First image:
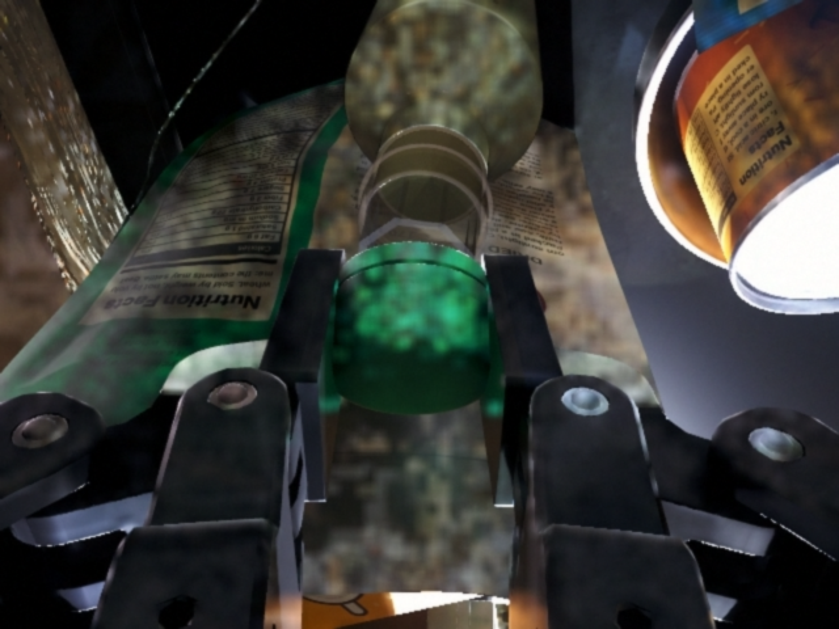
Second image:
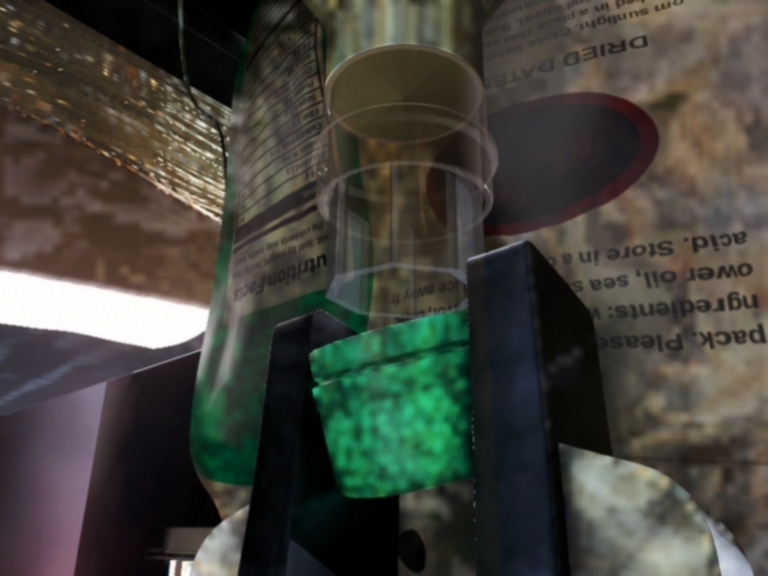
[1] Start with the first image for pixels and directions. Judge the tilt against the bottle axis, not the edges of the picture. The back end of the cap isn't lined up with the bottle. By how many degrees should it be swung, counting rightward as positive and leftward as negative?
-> -7°
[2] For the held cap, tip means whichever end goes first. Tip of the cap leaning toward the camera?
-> Yes
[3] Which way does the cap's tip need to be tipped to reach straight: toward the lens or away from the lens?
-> Away from the lens, by 17°.
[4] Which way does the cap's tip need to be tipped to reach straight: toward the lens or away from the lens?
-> Away from the lens, by 17°.
